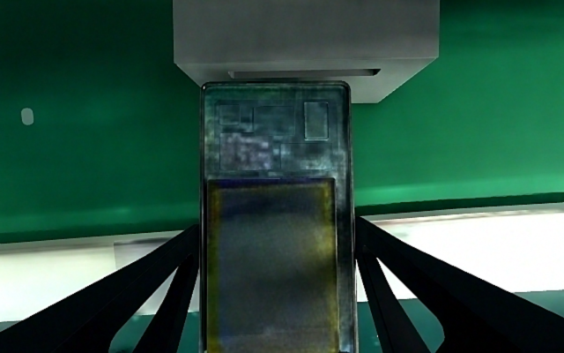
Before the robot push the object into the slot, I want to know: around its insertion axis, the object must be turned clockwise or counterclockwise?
Counterclockwise

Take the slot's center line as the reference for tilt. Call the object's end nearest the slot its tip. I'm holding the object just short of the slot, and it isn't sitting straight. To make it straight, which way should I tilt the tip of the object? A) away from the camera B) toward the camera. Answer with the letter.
B

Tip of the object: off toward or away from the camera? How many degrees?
Away, 5°

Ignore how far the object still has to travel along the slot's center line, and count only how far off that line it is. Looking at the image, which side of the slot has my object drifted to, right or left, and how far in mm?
Left, 14.9 mm

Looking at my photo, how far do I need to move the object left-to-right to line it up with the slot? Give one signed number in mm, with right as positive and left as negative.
+14.9 mm
